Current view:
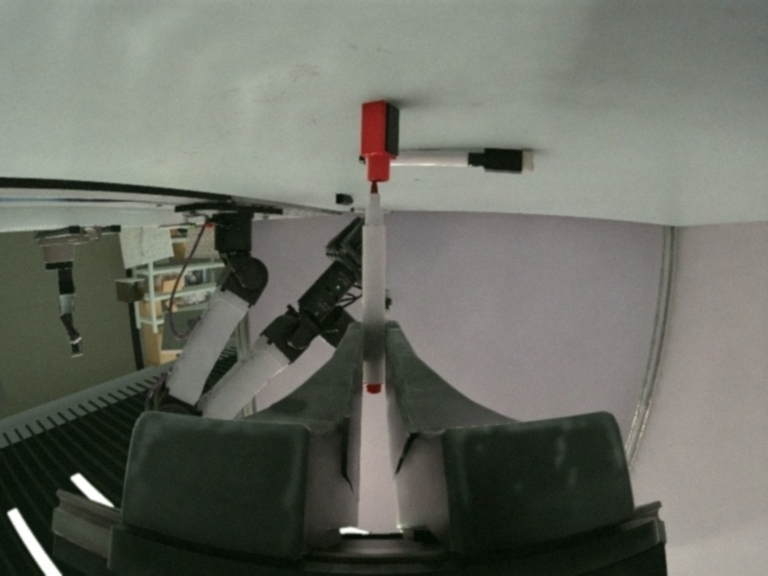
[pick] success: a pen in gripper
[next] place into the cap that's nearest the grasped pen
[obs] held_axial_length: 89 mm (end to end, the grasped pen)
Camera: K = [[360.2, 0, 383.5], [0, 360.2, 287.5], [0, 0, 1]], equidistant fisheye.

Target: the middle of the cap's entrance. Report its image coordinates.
(378, 180)
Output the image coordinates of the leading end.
(374, 181)
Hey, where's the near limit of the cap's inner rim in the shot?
(378, 179)
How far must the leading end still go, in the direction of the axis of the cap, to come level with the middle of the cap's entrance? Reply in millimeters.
0.8 mm
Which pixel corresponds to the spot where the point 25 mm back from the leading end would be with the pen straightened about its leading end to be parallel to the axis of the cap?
(373, 242)
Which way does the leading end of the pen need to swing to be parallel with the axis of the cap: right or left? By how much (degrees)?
1° right
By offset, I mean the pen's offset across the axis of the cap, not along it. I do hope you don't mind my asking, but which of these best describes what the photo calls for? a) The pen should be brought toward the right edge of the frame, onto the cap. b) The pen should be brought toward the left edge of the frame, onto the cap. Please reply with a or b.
a
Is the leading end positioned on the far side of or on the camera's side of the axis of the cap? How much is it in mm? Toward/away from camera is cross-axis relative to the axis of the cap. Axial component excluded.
Unclear from this view: somewhere between 9.0 mm to the camera's side and 3.0 mm to the far side. I'd look again from closer, or from another side.
